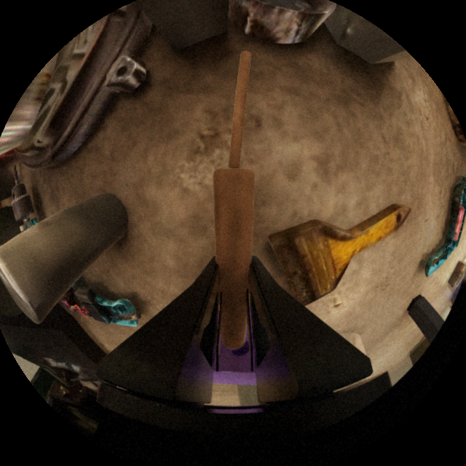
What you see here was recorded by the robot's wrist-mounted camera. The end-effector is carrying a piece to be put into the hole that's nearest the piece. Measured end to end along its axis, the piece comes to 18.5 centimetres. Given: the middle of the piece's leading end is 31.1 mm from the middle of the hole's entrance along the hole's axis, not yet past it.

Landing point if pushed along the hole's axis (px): (237, 356)
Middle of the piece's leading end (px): (233, 341)
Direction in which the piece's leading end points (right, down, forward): [-0.01, 0.93, 0.37]

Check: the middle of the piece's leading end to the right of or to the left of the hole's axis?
Left

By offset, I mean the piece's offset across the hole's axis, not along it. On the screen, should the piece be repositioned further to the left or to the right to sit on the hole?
It should be repositioned further to the right.

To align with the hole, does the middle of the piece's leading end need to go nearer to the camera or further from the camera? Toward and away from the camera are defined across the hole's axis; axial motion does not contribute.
Further
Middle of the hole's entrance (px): (239, 347)

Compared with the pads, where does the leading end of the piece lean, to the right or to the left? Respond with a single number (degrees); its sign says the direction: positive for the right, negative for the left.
-1

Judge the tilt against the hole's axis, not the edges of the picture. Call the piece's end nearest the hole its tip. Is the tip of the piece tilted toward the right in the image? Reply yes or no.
no
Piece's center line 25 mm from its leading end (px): (233, 322)
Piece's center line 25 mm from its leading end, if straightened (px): (229, 324)
